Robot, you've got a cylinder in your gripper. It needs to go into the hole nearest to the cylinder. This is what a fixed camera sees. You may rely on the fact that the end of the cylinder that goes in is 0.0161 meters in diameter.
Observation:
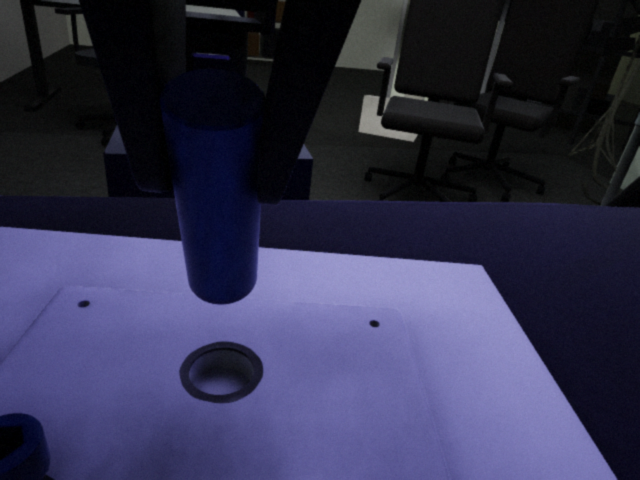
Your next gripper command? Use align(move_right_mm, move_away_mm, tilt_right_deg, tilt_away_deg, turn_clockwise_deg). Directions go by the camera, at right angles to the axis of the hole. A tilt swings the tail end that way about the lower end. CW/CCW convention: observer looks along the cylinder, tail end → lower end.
align(0.0, -0.5, 2, 22, 0)
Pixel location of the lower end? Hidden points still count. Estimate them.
[223, 276]
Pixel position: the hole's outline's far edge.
[222, 347]
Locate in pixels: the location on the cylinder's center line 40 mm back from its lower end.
[215, 143]
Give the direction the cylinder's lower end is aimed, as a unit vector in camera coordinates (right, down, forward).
[-0.13, 0.63, 0.77]
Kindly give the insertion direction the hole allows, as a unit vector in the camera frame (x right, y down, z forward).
[-0.11, 0.87, 0.48]
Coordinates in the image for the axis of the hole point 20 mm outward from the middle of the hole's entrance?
[222, 310]
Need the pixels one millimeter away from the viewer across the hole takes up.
2.8
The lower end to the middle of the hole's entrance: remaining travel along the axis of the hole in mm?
29.8 mm
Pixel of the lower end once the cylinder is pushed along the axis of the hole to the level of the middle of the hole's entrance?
[222, 368]
